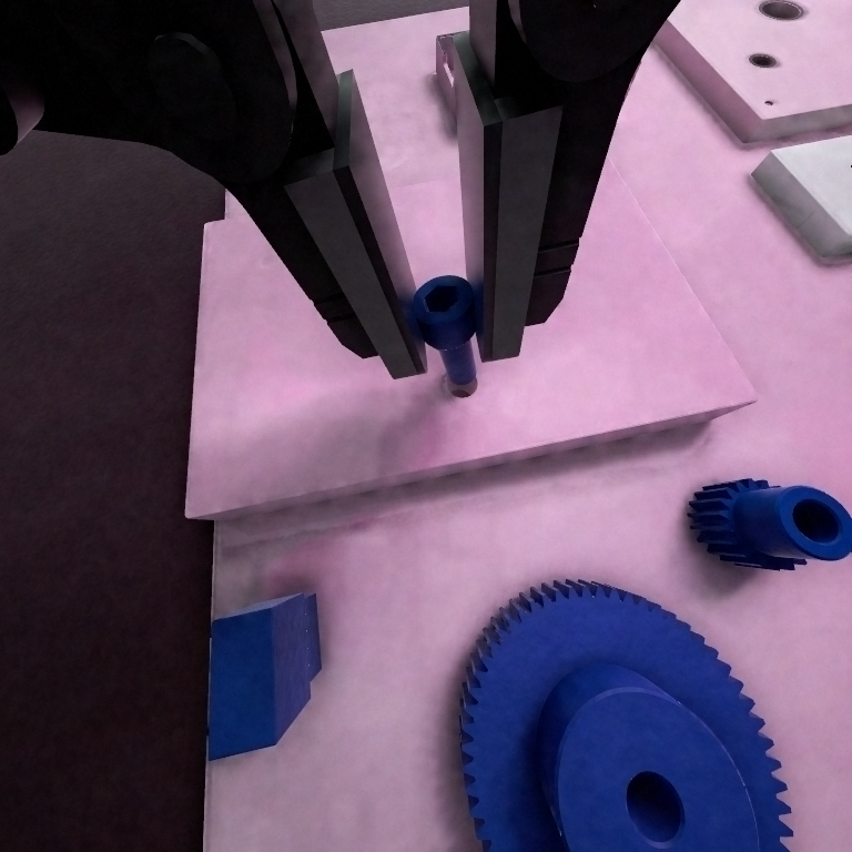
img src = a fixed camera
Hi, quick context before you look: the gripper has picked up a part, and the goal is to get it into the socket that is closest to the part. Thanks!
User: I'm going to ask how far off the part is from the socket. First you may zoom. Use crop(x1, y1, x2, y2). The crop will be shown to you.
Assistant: crop(390, 270, 540, 420)
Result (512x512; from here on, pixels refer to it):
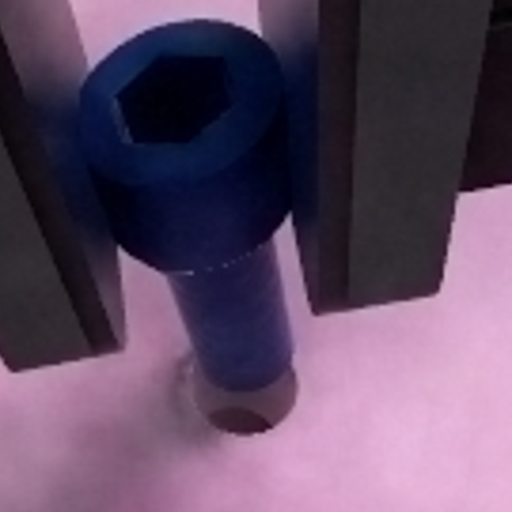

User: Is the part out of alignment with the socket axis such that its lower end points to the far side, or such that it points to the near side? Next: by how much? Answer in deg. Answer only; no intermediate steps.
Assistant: Near side, 2°

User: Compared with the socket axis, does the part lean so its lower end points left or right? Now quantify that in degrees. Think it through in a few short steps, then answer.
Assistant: Lower end at (246, 352)
20 mm back along its center line: (197, 180)
If it were straight, that would be at (270, 190)
The difference has a component of 74.8 px left
At about 16.51 px/mm, that's 74.8 / 16.51 = 4.5 mm
Its back end leans asin(4.5 / 20) = 13° that way, so its lower end points right
So: Right, 13°

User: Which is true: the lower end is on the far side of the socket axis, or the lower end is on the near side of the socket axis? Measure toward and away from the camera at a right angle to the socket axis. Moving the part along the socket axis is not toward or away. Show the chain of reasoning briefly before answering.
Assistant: Lower end at (246, 352), socket at (243, 385)
Gap along the axis ≈ 2.3 mm
Pushed straight in, it lands at (244, 366)
Its miss has a component of 19.0 px to the far side
Scale that way ≈ 11.05 px/mm
Offset = 19.0 / 11.05 = 1.7 mm
So: Far side

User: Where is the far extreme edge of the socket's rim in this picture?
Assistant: (250, 340)

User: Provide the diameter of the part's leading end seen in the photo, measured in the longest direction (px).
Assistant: 100 px

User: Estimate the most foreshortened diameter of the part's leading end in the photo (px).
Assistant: 82 px

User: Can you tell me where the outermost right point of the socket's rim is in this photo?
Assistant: (296, 392)

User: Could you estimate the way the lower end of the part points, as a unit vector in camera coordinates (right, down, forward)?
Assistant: [0.26, 0.37, 0.89]

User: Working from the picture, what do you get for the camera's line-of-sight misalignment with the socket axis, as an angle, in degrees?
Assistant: 27°

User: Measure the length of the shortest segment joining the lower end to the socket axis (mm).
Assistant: 1.7 mm

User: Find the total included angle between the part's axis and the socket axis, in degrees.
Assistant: 13°
